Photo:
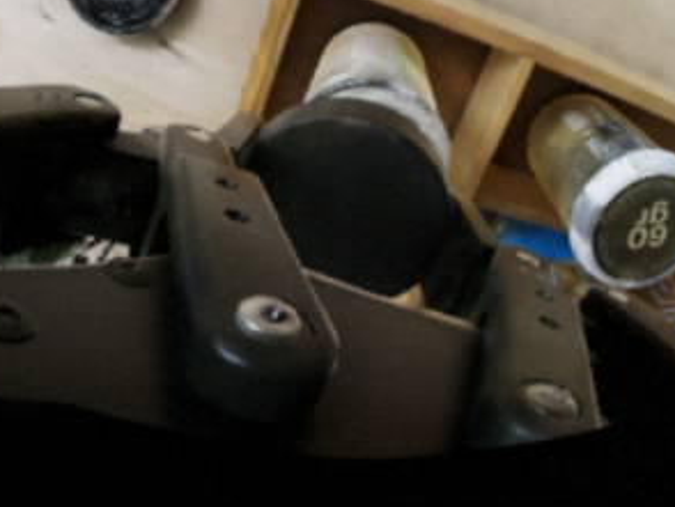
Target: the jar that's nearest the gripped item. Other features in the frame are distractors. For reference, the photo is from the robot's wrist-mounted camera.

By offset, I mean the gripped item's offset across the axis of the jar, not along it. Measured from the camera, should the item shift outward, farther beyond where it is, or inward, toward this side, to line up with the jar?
Outward
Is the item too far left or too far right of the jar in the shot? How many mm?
Left, 6 mm
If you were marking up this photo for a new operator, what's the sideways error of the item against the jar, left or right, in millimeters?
Left, 6 mm
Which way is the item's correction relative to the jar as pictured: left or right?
Right
